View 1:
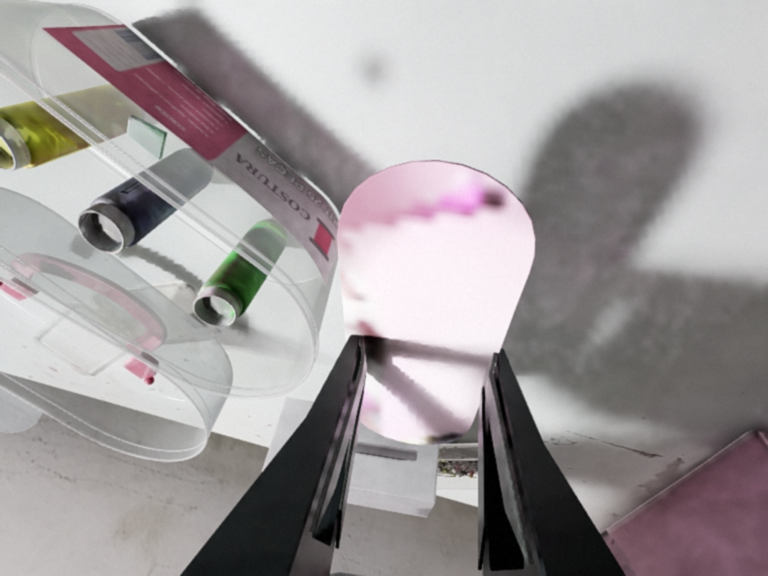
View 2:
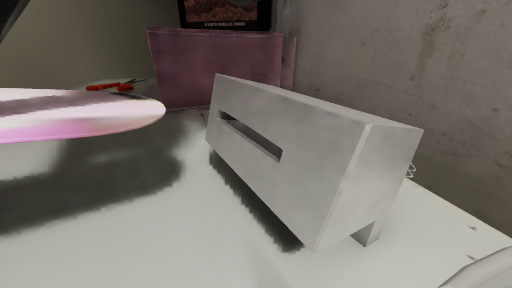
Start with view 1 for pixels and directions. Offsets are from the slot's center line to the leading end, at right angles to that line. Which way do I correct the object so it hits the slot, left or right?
left
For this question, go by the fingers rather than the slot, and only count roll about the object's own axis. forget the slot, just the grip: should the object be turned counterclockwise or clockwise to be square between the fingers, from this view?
counterclockwise
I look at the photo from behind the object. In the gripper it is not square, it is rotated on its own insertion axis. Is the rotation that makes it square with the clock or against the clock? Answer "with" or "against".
against
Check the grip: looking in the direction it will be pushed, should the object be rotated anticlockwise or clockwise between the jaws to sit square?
It should be rotated anticlockwise between the jaws.
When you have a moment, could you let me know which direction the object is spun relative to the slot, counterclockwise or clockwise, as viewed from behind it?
Clockwise
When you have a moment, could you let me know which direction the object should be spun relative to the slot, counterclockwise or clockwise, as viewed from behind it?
Counterclockwise
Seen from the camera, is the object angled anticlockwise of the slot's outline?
No
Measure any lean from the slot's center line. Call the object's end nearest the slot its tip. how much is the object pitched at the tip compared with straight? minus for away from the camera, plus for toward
+7°
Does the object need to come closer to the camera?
No.
